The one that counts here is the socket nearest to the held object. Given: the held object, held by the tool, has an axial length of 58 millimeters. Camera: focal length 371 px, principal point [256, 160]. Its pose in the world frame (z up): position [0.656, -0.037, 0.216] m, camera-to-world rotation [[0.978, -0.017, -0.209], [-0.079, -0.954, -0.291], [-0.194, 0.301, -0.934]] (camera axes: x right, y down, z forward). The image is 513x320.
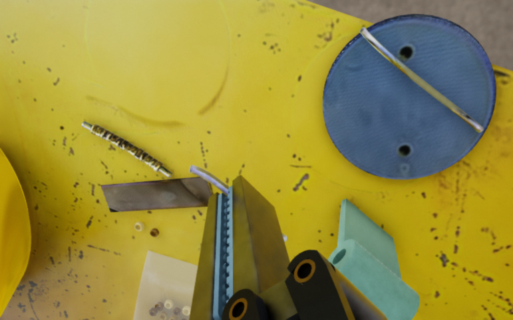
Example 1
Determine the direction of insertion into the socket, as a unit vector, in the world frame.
[0.73, -0.69, 0.00]
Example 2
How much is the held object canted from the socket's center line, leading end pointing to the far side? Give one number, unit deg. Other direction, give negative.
23
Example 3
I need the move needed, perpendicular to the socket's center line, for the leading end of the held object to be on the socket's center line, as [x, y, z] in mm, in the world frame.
[6.1, 6.5, -4.5]
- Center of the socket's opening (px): [339, 256]
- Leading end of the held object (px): [285, 239]
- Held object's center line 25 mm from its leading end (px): [249, 210]
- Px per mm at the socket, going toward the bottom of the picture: 2.1
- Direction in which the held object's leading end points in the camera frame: [0.67, 0.61, 0.43]
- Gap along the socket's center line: 25.0 mm
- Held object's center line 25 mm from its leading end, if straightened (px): [244, 205]
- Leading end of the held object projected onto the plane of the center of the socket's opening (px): [326, 273]
